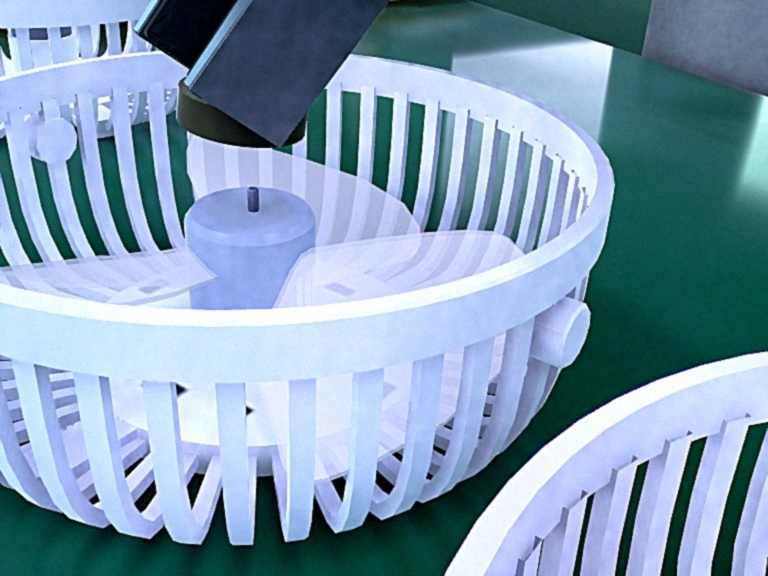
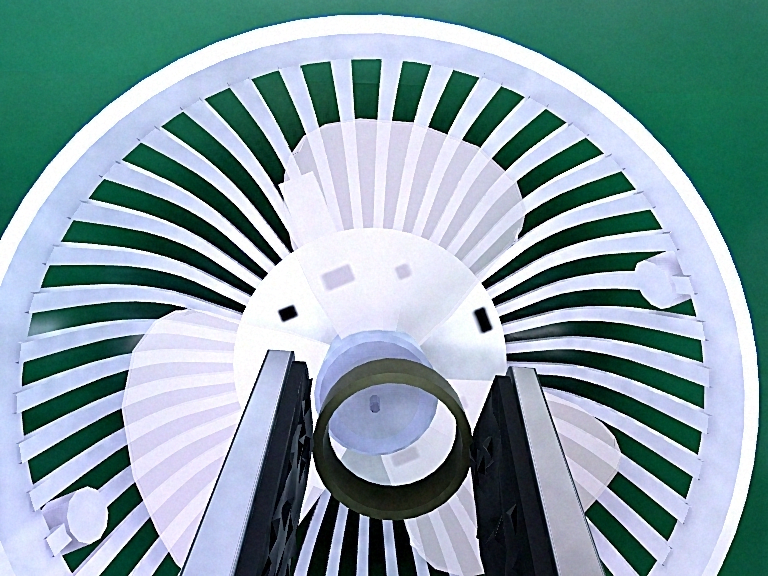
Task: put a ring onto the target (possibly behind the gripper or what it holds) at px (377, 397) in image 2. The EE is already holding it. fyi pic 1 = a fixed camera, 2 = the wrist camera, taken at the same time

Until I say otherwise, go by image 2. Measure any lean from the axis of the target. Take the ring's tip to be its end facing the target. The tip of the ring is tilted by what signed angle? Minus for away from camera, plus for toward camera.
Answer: +6°
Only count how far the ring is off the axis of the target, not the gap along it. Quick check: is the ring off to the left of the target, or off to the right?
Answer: It's off to the right.
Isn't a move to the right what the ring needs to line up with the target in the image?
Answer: No
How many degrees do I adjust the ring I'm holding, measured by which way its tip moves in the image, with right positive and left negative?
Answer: -4°
